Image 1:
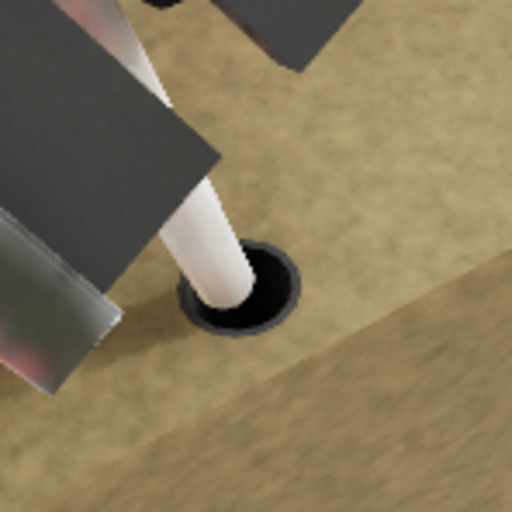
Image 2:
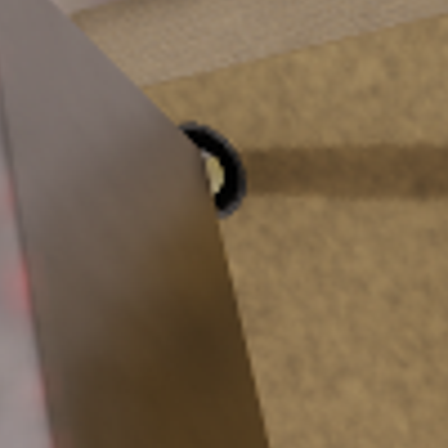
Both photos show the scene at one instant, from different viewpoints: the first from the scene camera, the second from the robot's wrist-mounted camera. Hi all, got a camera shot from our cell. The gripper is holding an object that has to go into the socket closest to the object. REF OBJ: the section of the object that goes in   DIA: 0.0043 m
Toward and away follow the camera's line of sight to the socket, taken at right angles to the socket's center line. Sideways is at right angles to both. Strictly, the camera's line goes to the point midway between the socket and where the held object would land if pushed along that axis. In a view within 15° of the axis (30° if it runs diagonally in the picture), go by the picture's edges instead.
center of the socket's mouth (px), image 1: (239, 287)
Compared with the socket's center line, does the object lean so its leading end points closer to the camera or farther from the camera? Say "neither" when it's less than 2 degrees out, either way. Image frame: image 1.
farther
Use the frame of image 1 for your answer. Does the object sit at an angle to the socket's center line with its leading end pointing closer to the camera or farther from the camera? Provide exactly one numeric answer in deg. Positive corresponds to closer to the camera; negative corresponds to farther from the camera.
-11
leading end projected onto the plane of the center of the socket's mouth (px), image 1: (227, 296)
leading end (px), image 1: (225, 282)
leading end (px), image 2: (200, 174)
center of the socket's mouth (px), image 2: (201, 171)
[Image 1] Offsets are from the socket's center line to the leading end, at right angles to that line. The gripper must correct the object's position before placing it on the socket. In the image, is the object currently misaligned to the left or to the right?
To the left
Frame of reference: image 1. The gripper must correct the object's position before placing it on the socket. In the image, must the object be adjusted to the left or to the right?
To the right
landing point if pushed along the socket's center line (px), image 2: (210, 167)
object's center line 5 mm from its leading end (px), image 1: (202, 244)
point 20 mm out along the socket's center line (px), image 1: (209, 47)
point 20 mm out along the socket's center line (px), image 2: (22, 292)
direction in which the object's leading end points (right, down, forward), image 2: [0.42, -0.17, 0.89]
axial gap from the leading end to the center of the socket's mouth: 1 mm
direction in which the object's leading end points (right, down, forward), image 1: [0.15, 0.41, 0.90]
